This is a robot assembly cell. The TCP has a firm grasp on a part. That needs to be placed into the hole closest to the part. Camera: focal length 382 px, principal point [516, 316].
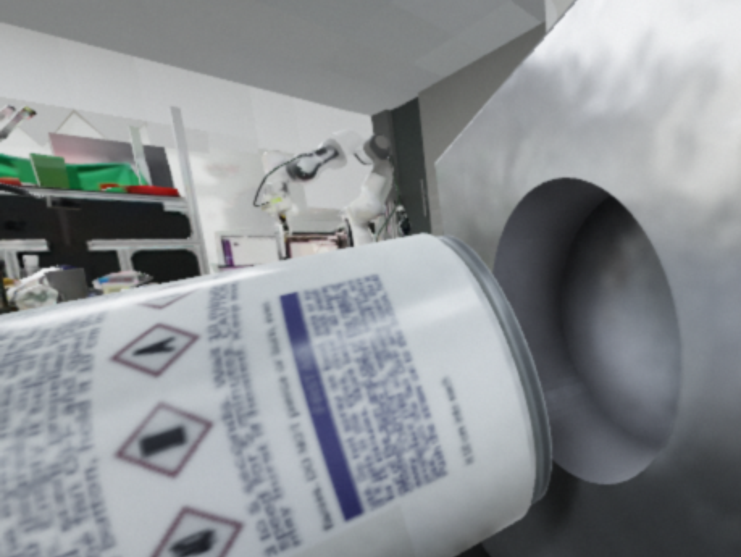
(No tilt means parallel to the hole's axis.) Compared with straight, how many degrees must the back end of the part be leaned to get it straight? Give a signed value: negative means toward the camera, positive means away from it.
-5°
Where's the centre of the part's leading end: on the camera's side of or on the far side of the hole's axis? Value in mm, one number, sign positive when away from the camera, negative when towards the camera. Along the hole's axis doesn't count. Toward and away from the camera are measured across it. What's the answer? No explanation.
10.6
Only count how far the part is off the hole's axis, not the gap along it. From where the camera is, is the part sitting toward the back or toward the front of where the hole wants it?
back
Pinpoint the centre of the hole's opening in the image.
[555, 332]
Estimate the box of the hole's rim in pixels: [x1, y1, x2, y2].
[491, 177, 680, 483]
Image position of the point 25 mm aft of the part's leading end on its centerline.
[358, 411]
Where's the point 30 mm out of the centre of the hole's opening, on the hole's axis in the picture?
[414, 358]
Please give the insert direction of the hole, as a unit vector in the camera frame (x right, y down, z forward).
[0.87, -0.13, 0.48]
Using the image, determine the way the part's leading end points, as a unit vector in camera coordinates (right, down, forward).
[0.87, -0.28, 0.42]
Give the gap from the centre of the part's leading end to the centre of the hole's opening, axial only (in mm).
14.5
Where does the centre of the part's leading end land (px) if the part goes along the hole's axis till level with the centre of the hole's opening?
[534, 355]
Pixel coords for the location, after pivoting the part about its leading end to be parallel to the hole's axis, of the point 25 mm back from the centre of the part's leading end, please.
[354, 394]
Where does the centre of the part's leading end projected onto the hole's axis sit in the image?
[494, 344]
